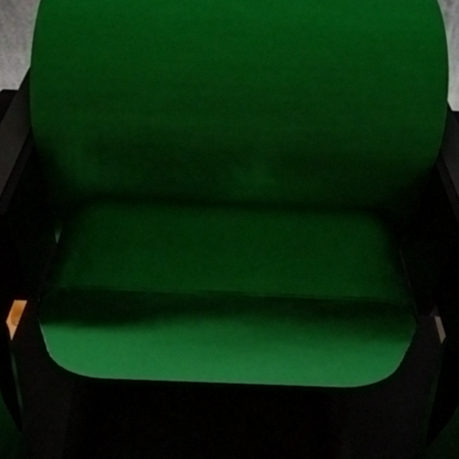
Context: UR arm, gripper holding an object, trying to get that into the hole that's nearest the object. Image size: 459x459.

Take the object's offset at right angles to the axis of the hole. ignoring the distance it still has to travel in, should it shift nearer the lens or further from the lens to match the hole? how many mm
nearer the lens, 5.7 mm

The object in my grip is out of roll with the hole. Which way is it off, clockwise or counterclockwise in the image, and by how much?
Counterclockwise, by 3°.

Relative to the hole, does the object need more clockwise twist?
Yes.

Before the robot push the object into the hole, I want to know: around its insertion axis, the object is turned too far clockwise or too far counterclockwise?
Too far counterclockwise

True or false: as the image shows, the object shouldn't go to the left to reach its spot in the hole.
False

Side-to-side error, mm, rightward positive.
0.9 mm
